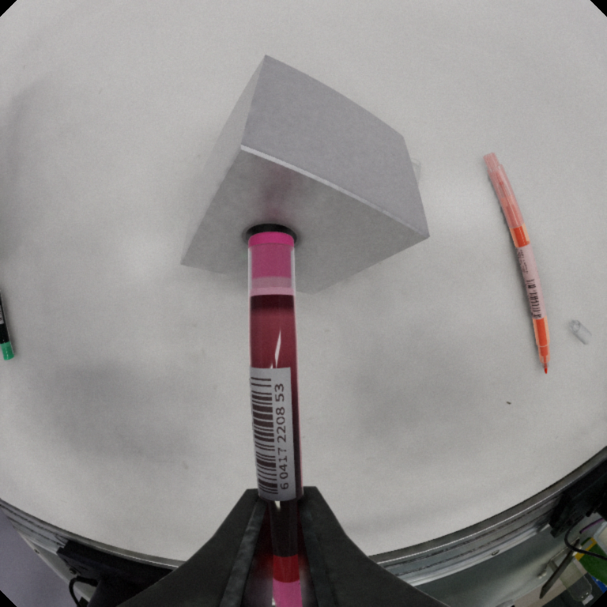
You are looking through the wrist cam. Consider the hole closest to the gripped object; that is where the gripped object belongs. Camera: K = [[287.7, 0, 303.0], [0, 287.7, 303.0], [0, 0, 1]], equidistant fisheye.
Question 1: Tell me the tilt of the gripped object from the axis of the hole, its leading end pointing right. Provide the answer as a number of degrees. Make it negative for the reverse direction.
-4.4
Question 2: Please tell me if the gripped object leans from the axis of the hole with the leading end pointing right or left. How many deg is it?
Left, 4.4 deg
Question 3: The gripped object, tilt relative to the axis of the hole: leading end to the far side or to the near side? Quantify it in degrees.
Near side, 13.7 deg
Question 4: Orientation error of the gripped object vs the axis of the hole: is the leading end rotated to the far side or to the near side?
Near side
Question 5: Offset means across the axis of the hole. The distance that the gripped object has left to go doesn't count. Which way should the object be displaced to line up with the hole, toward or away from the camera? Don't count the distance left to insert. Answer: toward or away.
away
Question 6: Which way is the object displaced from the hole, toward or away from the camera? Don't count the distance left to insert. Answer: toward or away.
toward
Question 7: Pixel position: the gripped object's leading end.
(271, 237)
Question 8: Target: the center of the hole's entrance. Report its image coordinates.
(270, 237)
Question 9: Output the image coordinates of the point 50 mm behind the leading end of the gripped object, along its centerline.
(278, 463)
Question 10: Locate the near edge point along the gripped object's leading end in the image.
(272, 230)
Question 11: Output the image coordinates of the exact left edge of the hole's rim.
(245, 236)
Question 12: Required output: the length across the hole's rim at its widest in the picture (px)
52 px
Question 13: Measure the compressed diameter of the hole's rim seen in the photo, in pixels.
27 px
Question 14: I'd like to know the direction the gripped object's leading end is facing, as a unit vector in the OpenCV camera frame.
[-0.03, -1.00, 0.07]
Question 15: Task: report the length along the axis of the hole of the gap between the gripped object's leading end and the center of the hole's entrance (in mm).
2.6 mm
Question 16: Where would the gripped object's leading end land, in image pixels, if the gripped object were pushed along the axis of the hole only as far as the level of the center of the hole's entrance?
(271, 227)
